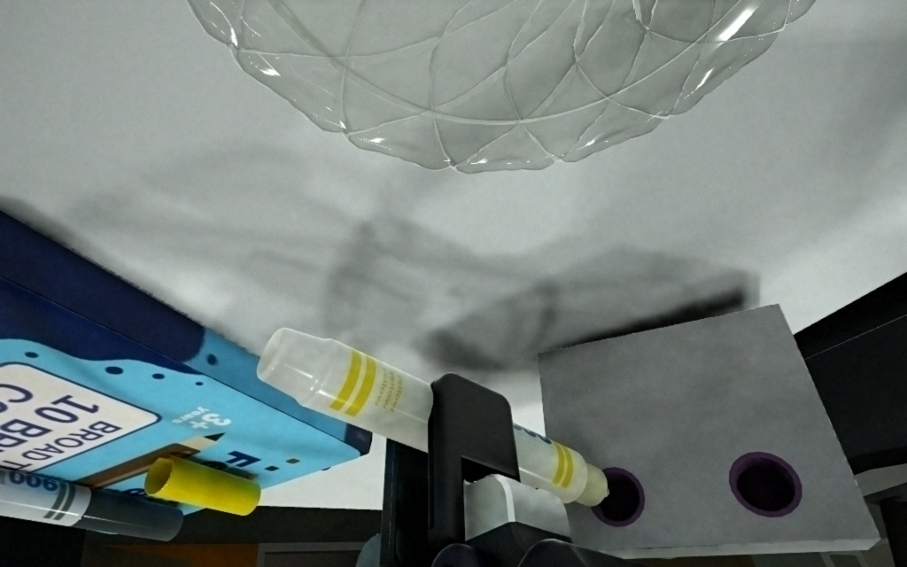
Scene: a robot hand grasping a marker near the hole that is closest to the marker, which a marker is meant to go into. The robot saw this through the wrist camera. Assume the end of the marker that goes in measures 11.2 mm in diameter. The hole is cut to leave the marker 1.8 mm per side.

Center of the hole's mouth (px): (615, 496)
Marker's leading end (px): (607, 492)
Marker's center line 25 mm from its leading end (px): (553, 470)
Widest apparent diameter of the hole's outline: 50 px
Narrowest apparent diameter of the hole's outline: 45 px
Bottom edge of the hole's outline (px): (619, 521)
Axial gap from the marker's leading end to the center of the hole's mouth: 12 mm
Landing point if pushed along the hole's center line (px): (615, 500)
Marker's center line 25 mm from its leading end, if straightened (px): (585, 473)
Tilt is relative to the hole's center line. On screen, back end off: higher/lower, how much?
Higher, 5°
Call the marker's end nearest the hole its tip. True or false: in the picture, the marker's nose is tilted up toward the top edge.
False
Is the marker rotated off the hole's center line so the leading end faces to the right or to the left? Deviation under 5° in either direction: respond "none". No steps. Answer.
Right
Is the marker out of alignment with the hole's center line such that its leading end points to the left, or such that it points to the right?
Right
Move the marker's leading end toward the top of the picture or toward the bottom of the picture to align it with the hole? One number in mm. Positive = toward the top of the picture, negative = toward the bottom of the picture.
+1
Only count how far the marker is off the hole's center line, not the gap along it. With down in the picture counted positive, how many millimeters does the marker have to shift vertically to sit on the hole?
-1 mm
